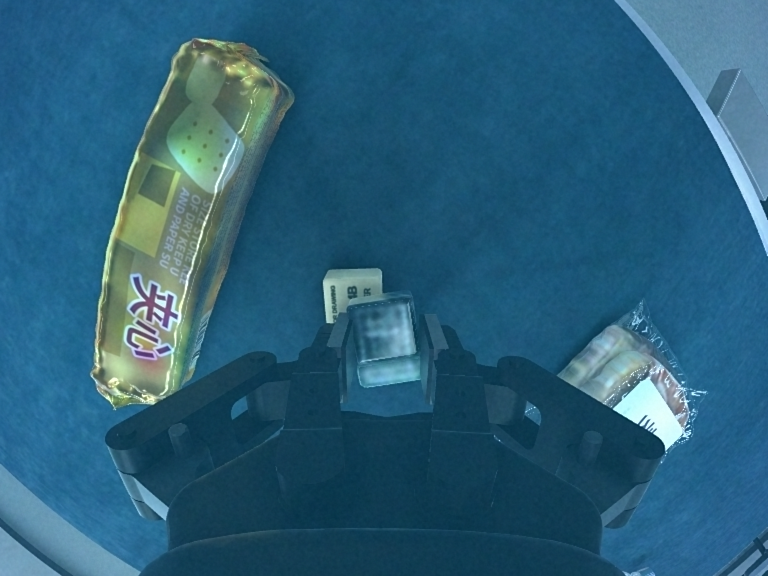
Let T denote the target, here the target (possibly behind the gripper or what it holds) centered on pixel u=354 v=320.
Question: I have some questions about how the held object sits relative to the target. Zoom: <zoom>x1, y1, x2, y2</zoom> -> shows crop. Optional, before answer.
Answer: <zoom>270, 190, 490, 410</zoom>
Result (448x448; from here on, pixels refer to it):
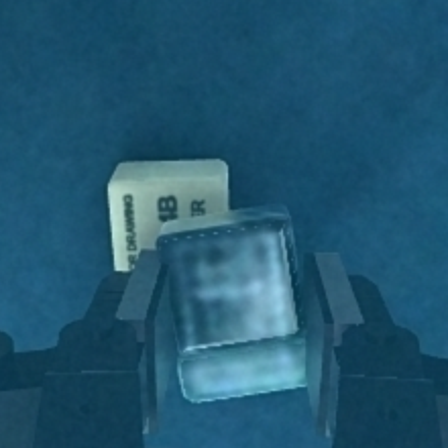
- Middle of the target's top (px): (171, 265)
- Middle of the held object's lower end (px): (237, 290)
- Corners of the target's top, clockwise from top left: (106, 182), (226, 179), (230, 341), (121, 343)
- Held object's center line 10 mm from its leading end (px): (236, 304)
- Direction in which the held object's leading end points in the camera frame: [0.01, -0.18, 0.98]
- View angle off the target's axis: 25 degrees
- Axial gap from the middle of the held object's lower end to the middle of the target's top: 6.1 mm
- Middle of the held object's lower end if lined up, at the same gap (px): (168, 277)
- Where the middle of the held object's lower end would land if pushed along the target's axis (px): (236, 277)
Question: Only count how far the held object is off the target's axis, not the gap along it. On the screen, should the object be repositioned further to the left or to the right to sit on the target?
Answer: It should be repositioned further to the left.
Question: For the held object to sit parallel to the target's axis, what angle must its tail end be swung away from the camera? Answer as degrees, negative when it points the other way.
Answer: 9
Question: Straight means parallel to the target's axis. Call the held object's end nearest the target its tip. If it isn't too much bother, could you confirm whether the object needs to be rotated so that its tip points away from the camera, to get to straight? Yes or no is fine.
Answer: No
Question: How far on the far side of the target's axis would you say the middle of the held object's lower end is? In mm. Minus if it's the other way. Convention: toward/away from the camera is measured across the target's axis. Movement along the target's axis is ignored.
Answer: 1.7
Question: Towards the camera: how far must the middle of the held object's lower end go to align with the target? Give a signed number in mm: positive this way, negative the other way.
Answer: 1.7
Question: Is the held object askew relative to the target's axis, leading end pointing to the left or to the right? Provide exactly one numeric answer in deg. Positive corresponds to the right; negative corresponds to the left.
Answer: 1
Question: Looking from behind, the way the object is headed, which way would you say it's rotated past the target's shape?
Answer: Counterclockwise.
